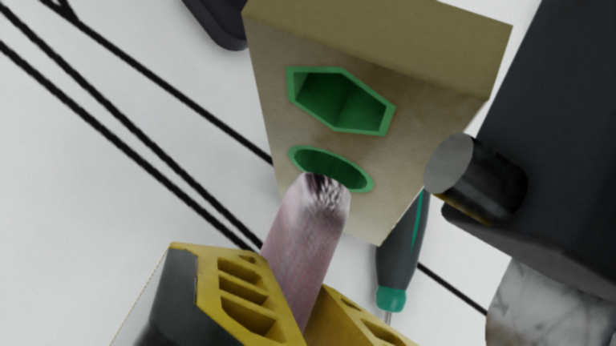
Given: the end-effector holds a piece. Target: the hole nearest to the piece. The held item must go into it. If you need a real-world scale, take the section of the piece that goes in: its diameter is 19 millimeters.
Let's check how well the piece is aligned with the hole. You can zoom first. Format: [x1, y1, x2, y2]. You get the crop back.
[190, 80, 440, 330]
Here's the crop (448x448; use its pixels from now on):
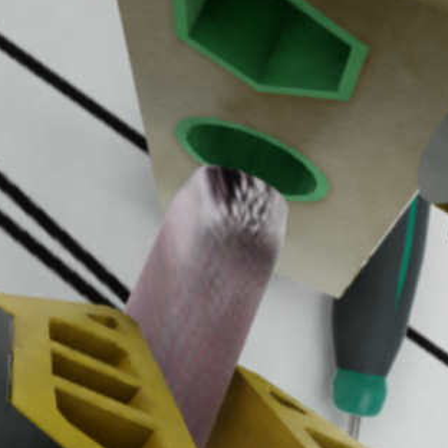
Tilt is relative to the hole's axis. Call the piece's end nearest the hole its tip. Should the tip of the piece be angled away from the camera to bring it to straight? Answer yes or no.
yes
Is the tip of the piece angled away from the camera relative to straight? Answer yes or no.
no
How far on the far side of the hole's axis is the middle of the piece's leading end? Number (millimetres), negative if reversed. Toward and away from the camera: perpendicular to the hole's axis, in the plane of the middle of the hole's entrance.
-5.1
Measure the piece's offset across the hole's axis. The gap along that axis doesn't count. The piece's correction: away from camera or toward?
Away from the camera.
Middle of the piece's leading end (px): (244, 180)
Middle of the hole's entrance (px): (250, 161)
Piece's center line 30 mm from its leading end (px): (172, 355)
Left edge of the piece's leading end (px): (200, 162)
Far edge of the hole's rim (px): (241, 182)
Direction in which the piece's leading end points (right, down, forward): [0.38, -0.88, 0.29]
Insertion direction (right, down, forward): [0.39, -0.86, 0.32]
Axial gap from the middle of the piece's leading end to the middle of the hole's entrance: 5.2 mm
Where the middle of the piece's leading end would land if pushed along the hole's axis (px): (256, 152)
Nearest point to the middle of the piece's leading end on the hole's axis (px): (238, 188)
